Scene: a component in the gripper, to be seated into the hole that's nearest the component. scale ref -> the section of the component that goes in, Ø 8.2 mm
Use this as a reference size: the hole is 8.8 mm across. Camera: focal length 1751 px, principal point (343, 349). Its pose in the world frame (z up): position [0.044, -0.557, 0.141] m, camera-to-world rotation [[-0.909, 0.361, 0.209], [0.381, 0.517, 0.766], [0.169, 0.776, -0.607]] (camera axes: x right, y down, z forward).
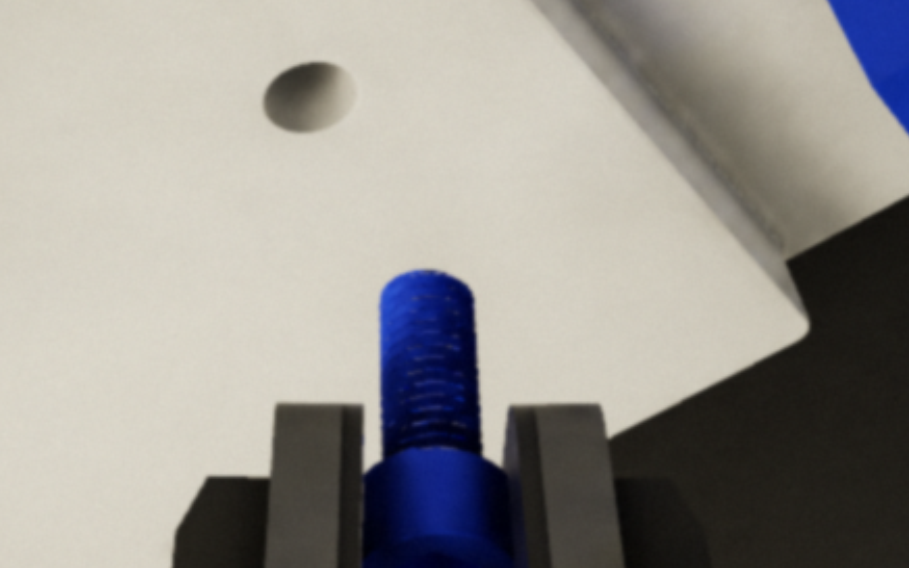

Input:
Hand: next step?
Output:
Swing the component's tail end 10° right and 3° to the far side, pivoting on its leading end. Move the component 5.9 mm left. Then slide it straight in.
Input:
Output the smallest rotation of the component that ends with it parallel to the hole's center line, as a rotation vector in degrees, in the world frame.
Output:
[-5, -9, 0]
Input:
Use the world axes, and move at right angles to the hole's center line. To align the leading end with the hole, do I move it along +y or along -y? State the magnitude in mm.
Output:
1.4 mm -y
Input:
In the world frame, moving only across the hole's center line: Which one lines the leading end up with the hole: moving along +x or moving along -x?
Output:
+x
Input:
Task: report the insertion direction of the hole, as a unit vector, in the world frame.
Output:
[0.00, 0.00, -1.00]
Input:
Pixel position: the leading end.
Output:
(426, 298)
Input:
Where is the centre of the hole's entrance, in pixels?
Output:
(311, 99)
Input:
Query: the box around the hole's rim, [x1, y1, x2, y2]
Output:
[264, 63, 357, 133]
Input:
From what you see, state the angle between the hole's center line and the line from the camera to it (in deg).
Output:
44
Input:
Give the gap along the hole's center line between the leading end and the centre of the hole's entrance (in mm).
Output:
26.9
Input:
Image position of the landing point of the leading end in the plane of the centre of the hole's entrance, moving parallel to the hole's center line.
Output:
(371, 84)
